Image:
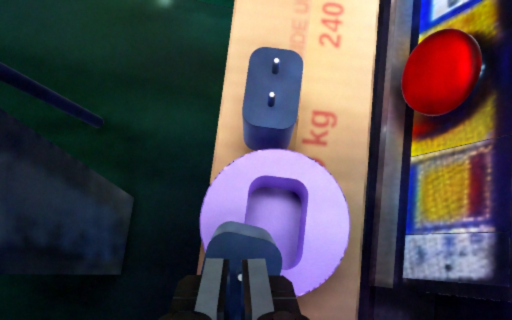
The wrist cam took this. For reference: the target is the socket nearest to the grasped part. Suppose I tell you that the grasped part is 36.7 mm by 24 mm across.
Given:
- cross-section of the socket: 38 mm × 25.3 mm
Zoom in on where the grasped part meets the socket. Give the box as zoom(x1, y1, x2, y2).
zoom(80, 70, 330, 320)
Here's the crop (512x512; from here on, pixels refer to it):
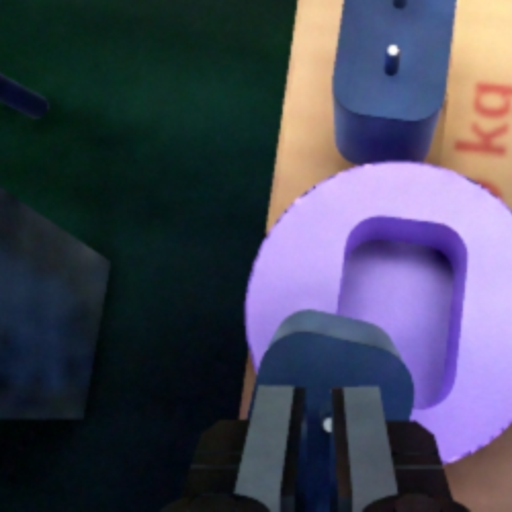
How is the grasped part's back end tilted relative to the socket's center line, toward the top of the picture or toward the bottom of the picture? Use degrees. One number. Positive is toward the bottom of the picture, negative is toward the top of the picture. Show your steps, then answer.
Lower end at (321, 408)
50 mm back along its center line: (318, 463)
If it were straight, that would be at (313, 405)
The difference has a component of 58.5 px toward the bottom of the picture
At about 6.9 px/mm, that's 58.5 / 6.9 = 8.5 mm
Its back end leans asin(8.5 / 50) = 10° that way, so its lower end points toward the top of the picture
So: 10
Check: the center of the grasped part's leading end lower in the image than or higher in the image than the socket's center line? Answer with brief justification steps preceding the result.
Lower end at (321, 408), socket at (399, 310)
Gap along the axis ≈ 5.7 mm
Pushed straight in, it lands at (321, 408)
Its miss has a component of 97.7 px toward the bottom of the picture
Scale that way ≈ 5.05 px/mm
Offset = 97.7 / 5.05 = 19.3 mm
So: lower
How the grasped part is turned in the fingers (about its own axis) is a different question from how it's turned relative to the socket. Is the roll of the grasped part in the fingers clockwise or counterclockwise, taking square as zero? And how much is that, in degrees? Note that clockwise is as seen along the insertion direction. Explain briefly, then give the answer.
Across its lower end, its midline runs from (260, 394) to (381, 422)
Square in the fingers, that would run from (258, 408) to (383, 408)
So it's rolled about 13° clockwise
So: clockwise, 13°
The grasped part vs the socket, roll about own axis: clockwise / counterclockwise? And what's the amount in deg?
clockwise, 6°
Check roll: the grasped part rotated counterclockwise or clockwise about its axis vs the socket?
clockwise
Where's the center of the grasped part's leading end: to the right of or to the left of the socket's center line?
left
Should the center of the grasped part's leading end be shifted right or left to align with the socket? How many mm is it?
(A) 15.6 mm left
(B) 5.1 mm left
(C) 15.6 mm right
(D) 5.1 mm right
C
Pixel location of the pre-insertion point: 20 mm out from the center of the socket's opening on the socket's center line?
(404, 300)
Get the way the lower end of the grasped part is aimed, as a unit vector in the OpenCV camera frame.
[-0.03, 0.04, 1.00]
